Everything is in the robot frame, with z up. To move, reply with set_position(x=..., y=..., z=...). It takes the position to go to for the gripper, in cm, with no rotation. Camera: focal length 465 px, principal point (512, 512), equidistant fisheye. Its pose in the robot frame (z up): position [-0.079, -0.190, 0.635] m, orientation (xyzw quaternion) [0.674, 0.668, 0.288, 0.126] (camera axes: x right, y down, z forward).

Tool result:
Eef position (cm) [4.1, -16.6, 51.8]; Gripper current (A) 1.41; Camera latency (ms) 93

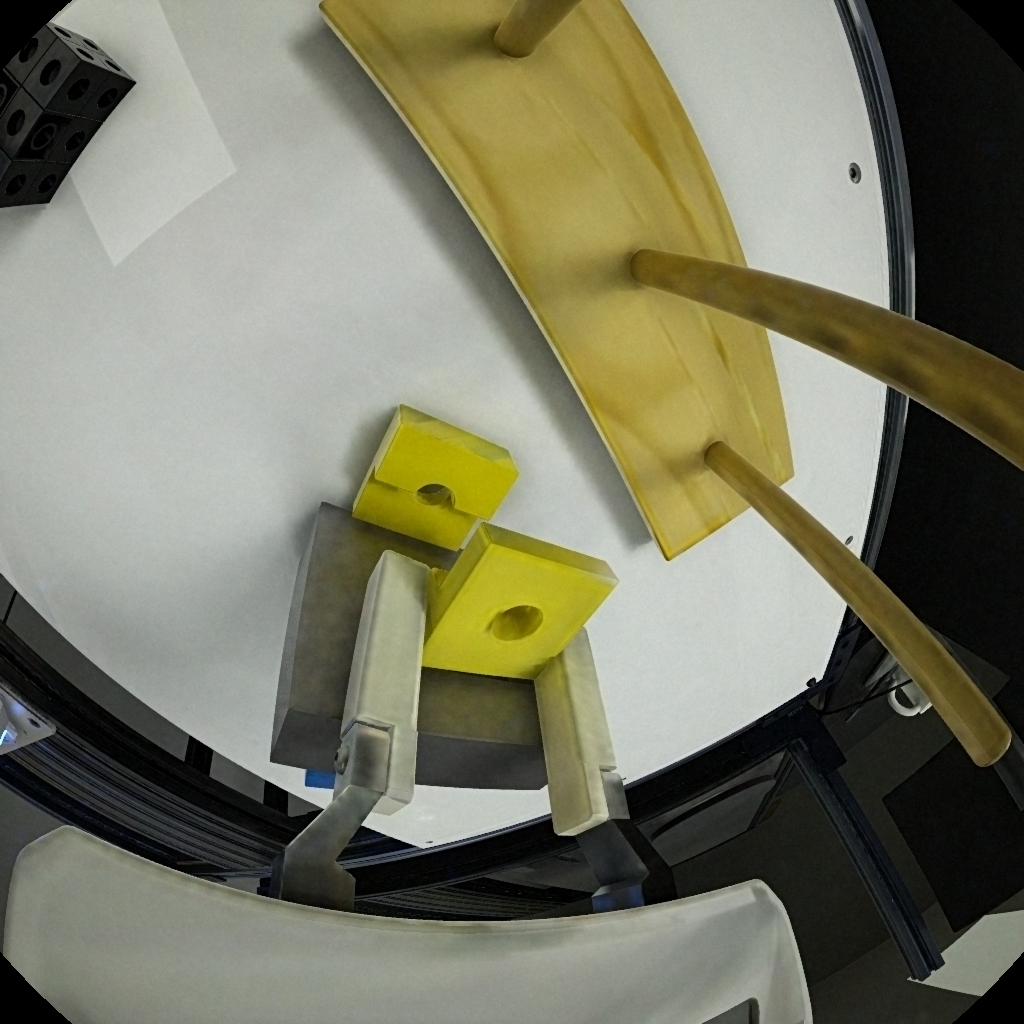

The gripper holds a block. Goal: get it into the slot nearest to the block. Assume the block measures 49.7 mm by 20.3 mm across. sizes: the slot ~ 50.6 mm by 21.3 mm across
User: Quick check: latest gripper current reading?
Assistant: 1.41 A
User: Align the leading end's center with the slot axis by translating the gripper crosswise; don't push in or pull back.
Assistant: set_position(x=4.2, y=-16.4, z=51.4)
